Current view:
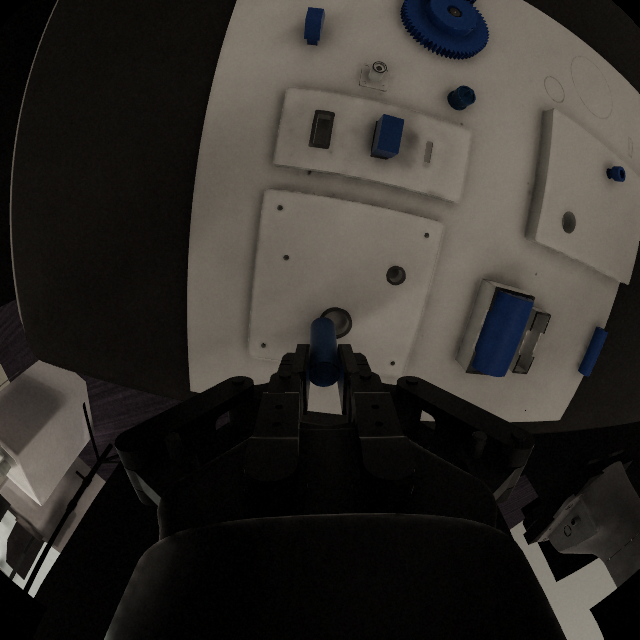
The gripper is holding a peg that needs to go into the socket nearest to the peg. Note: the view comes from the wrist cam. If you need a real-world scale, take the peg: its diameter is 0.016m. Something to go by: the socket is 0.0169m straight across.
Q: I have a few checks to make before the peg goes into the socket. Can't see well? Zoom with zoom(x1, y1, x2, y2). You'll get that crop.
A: zoom(270, 300, 370, 400)
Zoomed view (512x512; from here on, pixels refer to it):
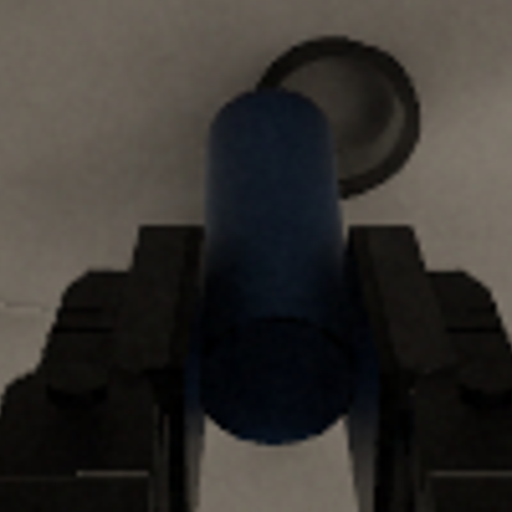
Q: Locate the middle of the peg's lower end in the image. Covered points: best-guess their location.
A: [270, 142]
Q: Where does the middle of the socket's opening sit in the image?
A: [335, 121]
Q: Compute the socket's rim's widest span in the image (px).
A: 136 px
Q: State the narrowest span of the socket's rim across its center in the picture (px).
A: 124 px
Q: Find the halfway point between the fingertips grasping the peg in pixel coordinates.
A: [275, 337]
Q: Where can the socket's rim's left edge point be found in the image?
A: [267, 127]
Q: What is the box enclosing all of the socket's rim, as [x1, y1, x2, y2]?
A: [267, 57, 402, 182]
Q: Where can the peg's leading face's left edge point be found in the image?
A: [206, 148]
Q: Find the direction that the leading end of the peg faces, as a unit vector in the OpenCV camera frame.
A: [0.00, -0.45, 0.89]
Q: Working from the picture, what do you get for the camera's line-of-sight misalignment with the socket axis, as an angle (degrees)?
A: 23°
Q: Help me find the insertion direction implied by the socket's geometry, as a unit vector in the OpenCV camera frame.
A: [-0.01, -0.37, 0.93]
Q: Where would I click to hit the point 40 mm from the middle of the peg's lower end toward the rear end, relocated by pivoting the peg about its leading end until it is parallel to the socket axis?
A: [277, 298]
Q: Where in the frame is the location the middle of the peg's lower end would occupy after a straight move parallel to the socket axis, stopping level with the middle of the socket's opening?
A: [270, 138]
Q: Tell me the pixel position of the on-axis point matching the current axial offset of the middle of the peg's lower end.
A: [335, 125]
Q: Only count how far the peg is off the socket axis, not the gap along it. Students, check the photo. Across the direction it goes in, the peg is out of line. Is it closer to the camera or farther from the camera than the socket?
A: Farther
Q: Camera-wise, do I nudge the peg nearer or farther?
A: nearer
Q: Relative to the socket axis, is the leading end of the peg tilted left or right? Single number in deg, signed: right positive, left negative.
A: 1
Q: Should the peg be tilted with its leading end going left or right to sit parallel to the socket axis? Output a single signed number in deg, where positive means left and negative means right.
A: 1
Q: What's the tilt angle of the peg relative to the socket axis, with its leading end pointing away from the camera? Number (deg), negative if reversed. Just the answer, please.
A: -5
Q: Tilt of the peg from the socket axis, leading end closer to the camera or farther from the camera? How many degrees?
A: closer, 5°
